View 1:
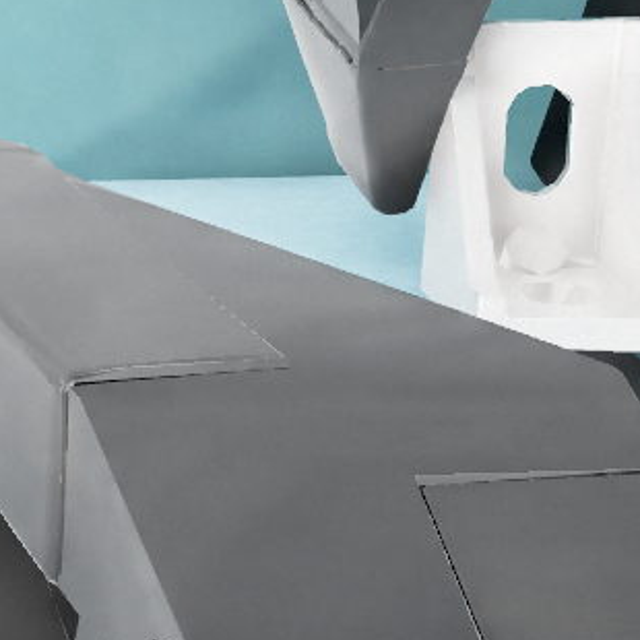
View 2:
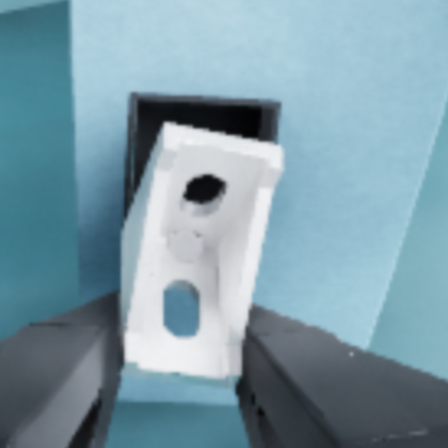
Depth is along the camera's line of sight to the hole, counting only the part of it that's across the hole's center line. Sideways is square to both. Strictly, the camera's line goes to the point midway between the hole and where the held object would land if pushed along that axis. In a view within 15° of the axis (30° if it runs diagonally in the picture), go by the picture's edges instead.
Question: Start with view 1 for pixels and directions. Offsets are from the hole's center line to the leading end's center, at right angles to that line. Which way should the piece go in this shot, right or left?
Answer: It should go left.

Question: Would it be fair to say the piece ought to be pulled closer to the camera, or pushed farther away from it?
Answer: pushed

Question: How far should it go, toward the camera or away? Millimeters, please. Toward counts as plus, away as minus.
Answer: -2.4 mm

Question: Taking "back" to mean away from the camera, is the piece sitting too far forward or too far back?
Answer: too far forward

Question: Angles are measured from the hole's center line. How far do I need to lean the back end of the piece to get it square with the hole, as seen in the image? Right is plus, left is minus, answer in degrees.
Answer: 4°

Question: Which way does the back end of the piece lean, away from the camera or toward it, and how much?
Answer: Away from the camera, 7 degrees.
